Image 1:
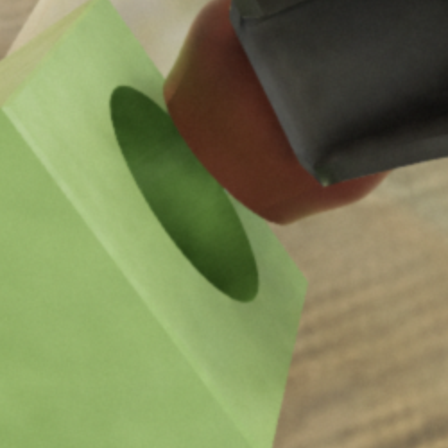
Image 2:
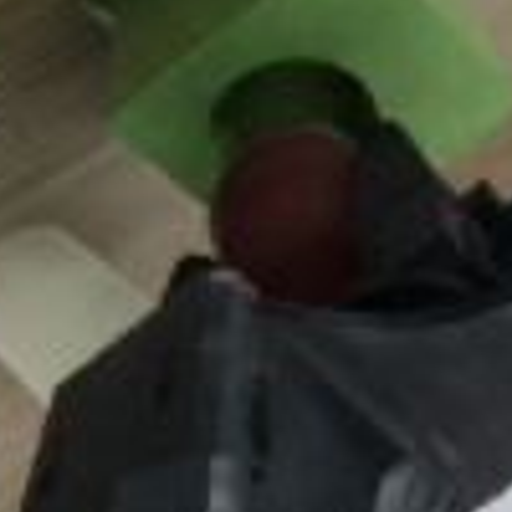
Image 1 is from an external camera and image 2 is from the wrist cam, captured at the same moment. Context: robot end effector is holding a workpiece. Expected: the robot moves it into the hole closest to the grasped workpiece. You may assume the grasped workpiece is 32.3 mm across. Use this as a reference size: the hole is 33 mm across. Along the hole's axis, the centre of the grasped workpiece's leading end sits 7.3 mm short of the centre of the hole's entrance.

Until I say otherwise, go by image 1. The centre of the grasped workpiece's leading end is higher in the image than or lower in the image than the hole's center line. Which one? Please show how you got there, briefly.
Leading end at x=231, y=149, hole at x=186, y=193
Gap along the axis ≈ 7.3 mm
Pushed straight in, it lands at x=186, y=178
Its miss has a component of 12.9 px up in the image
Scale that way ≈ 7.61 px/mm
Offset = 12.9 / 7.61 = 1.7 mm
Final answer: Higher
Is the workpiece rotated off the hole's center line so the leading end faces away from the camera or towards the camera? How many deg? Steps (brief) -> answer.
Leading end at x=231, y=149
10 mm back along its center line: x=286, y=101
If it were straight, that would be at x=293, y=109
The difference has a component of 1.1 px towards the camera
At about 1.68 px/mm, that's 1.1 / 1.68 = 0.7 mm
Its rear end leans asin(0.7 / 10) = 4° that way, so its leading end points away from the camera
Final answer: Away, 4 degrees
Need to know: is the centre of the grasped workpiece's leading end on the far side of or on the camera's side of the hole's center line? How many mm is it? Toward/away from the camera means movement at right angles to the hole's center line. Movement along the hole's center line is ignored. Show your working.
Image 1: leading end at x=231, y=149, hole at x=186, y=193
Image 2: leading end at x=285, y=170, hole at x=293, y=132
Let g be the gap along the axis, d the offset away from image 1's camera, and s the offset downward in image 1
s ≈ -1.7 mm
In image 1 it looks 8.1 mm out along the axis: 0.96 g + 0.29 d = 8.1
In image 2 it looks -2.7 mm across the axis (right is positive): -0.93 d - 0.38 s = -2.7
Solving: g = 7.4 mm, d = 3.6 mm
Final answer: Far side, 3.6 mm
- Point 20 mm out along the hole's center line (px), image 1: x=312, y=112
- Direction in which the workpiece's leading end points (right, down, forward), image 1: [-0.72, 0.59, 0.37]
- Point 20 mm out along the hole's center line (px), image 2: x=304, y=200
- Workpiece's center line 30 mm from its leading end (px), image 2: x=325, y=295
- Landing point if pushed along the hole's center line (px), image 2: x=281, y=147
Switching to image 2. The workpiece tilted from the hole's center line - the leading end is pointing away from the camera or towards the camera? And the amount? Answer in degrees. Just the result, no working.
Towards, 6 degrees
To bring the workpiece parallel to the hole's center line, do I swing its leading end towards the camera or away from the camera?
Away
